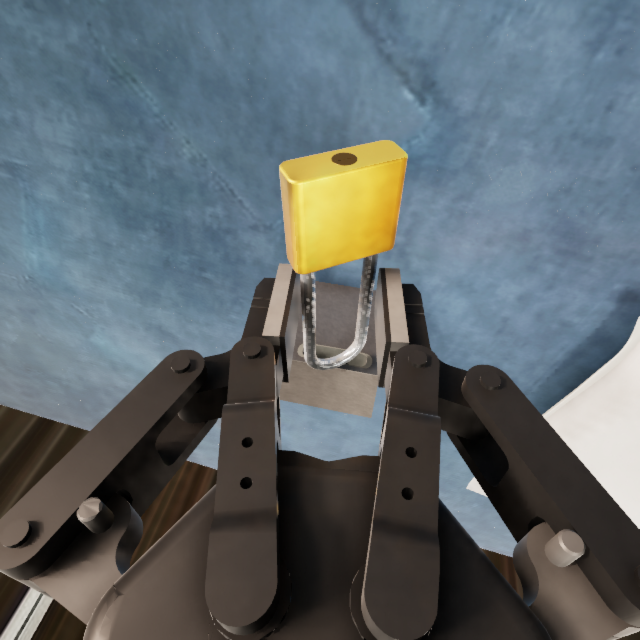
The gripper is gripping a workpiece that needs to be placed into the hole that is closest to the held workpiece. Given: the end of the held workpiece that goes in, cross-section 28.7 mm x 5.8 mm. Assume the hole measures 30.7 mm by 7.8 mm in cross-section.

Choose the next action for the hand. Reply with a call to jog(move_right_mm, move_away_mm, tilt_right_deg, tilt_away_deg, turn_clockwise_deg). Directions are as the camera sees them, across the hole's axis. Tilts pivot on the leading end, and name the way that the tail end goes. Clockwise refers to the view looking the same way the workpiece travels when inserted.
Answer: jog(-0.4, 7.7, 1, 1, 35)
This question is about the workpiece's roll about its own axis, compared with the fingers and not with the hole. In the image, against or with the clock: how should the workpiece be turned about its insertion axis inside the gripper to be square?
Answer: with the clock
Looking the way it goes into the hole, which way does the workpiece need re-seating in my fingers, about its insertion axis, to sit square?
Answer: Clockwise
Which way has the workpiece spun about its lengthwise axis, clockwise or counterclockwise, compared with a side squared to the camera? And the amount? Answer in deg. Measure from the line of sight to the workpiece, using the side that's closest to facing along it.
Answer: Counterclockwise, 25 degrees
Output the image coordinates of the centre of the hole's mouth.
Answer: (334, 355)
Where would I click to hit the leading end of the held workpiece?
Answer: (334, 365)
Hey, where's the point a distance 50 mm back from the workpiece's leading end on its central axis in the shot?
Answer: (336, 285)
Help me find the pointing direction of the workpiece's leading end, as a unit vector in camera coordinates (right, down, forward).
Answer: [0.01, 0.66, 0.75]
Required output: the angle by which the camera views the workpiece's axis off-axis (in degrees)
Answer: 35 degrees
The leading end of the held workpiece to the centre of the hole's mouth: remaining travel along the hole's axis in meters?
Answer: 0.0023 m
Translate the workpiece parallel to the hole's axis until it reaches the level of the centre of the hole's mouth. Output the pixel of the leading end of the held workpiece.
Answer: (334, 368)
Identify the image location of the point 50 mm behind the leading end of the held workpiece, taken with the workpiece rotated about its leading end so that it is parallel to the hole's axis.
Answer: (339, 284)
